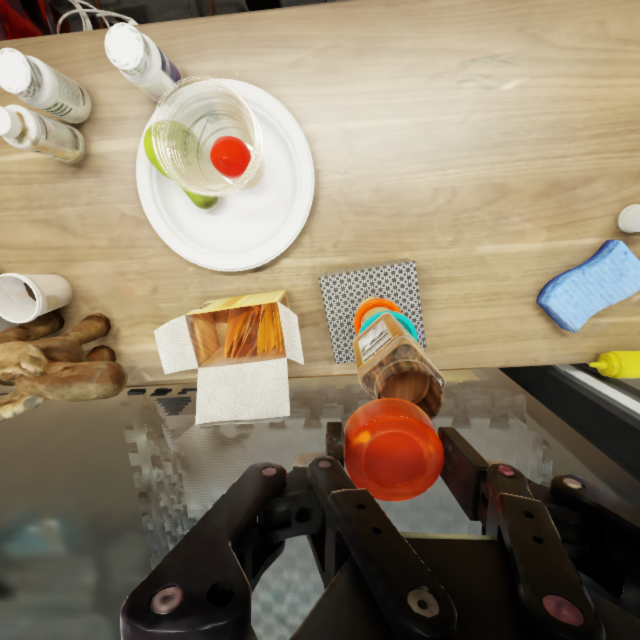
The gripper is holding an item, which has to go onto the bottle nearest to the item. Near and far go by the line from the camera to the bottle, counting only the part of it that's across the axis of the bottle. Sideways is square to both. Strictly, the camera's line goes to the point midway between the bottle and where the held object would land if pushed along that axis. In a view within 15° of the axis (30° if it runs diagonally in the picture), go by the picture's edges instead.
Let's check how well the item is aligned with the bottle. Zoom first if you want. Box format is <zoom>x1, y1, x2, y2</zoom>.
<zoom>290, 300, 500, 510</zoom>
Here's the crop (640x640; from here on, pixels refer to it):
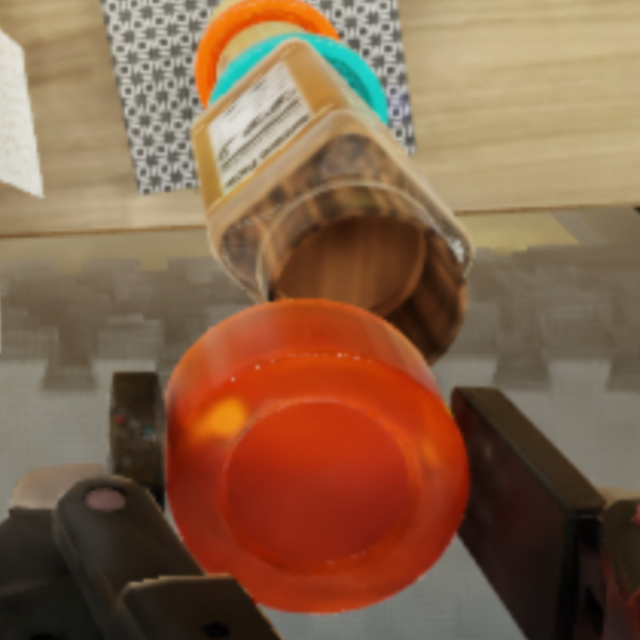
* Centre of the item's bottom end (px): (300, 427)
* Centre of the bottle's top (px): (365, 300)
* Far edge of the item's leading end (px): (343, 541)
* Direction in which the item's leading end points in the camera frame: [0.02, -0.23, 0.97]
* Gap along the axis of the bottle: 34 mm
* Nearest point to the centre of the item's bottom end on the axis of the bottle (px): (413, 402)
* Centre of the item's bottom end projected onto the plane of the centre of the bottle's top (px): (271, 322)
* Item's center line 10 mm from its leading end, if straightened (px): (310, 466)
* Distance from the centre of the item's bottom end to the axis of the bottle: 18 mm
